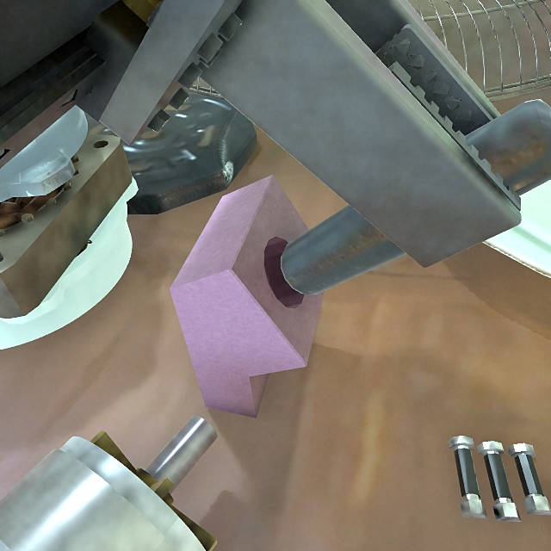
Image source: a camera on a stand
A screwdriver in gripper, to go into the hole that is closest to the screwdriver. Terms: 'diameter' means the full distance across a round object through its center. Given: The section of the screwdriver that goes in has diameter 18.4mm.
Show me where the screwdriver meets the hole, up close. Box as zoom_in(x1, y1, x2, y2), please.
zoom_in(220, 200, 440, 420)
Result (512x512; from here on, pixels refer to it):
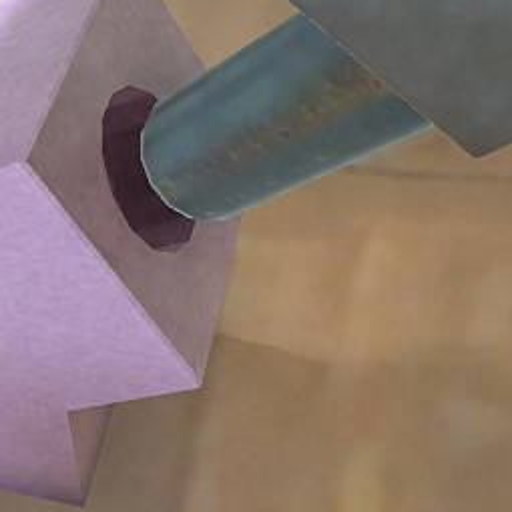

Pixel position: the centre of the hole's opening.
(152, 168)

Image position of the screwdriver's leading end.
(180, 165)

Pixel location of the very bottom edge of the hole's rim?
(177, 252)

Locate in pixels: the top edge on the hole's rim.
(127, 85)

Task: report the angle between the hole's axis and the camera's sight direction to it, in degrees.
61 degrees

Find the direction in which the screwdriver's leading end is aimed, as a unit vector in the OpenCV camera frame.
[-0.62, 0.35, 0.70]

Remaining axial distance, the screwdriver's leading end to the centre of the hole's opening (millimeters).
1.9 mm

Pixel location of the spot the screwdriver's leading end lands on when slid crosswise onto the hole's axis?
(164, 165)

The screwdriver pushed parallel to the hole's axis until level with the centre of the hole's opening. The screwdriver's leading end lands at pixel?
(168, 169)

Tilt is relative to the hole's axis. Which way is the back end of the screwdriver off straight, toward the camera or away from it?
Toward the camera, by 15°.

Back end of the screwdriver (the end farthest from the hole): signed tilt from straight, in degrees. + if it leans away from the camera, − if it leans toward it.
-15°

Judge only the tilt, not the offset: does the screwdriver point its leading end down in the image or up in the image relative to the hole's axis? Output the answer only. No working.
down

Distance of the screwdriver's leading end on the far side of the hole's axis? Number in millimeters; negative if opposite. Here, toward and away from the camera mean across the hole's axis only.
4.3

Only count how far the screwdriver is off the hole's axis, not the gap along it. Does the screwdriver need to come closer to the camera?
Yes.
